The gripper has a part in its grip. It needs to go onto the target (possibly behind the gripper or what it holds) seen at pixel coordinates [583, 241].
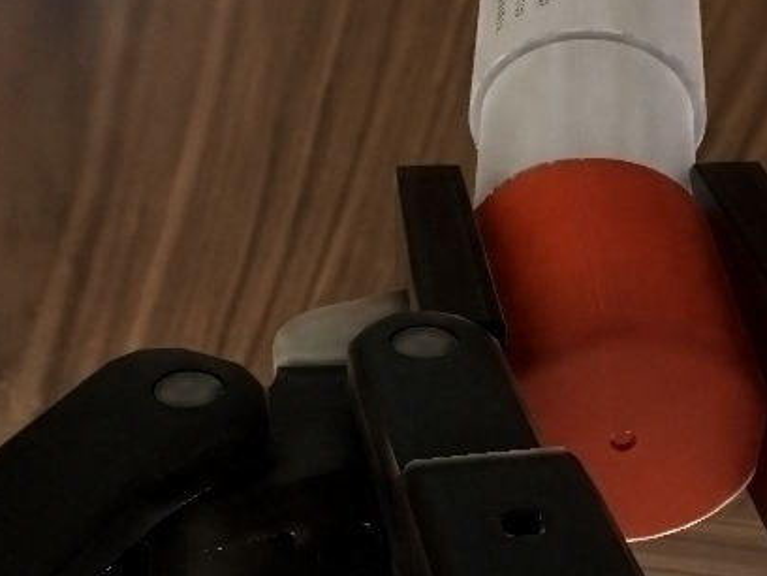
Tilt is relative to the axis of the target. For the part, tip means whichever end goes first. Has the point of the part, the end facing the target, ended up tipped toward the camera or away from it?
Away from it
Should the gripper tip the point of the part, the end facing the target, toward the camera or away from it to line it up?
Toward the camera
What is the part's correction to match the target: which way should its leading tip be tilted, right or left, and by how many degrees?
Right, 9 degrees
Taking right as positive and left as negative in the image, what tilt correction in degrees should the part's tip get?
9°
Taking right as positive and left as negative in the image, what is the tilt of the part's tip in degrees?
-9°
